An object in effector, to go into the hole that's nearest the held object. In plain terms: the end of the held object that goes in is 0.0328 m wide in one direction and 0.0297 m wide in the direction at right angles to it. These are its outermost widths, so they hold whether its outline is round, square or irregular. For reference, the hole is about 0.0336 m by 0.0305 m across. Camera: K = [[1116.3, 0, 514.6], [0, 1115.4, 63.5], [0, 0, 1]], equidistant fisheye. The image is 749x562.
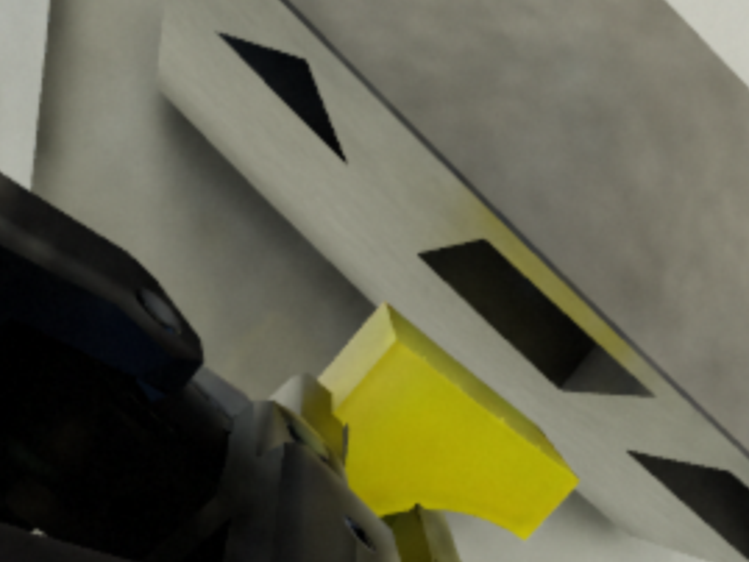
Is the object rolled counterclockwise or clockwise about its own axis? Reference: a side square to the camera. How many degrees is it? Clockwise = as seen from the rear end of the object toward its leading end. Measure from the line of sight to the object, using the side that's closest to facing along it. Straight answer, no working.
13° clockwise
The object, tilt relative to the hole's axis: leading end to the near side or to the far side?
near side
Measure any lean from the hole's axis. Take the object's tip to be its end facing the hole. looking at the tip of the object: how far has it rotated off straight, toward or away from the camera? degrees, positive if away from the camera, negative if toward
-16°
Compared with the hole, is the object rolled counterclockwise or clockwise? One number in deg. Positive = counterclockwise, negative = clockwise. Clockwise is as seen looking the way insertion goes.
1
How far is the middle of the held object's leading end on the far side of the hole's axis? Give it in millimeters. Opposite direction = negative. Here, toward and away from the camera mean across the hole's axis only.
2.0
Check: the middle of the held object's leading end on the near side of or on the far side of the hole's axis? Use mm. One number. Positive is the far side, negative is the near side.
2.0
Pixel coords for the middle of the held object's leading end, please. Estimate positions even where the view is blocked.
[476, 382]
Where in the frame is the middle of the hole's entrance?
[527, 322]
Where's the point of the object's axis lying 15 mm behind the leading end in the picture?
[404, 464]
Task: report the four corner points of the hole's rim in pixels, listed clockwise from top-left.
[416, 254], [485, 233], [659, 399], [560, 390]
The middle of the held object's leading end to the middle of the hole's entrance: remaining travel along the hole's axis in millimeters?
10.4 mm
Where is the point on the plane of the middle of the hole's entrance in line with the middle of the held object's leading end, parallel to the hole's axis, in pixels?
[526, 325]
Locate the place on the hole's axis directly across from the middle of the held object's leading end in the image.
[477, 379]
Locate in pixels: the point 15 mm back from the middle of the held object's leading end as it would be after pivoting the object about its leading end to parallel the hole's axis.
[403, 465]
